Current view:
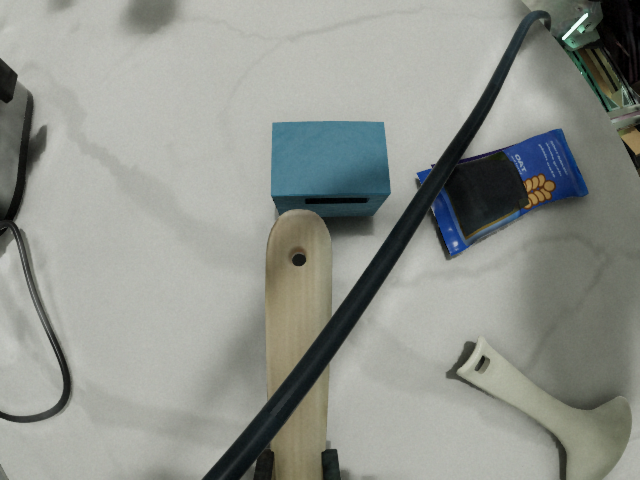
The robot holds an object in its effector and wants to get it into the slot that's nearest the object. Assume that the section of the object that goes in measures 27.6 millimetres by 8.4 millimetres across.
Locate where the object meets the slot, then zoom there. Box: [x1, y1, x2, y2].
[160, 150, 440, 430]
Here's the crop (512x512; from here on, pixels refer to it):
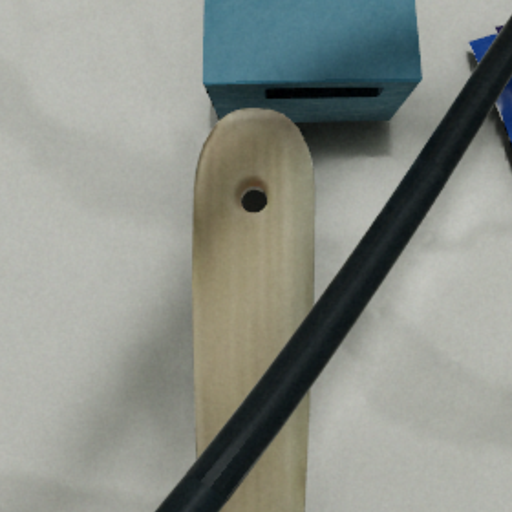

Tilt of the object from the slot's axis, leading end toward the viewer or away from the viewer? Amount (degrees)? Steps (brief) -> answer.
If it were straight, the object would be seen about 76° from end-on
It's seen about 77° from end-on
Its back end leans 77 - 76 = 1° away from the viewer, so its leading end points toward the viewer
=> 1 deg toward

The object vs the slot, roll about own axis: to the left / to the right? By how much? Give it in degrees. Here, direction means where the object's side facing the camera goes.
2 deg right
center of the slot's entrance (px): [323, 92]
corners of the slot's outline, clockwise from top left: [263, 88], [384, 86], [378, 97], [264, 99]
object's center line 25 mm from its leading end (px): [253, 217]
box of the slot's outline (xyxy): [263, 86, 384, 99]
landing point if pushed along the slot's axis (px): [256, 89]
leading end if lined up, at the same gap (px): [324, 113]
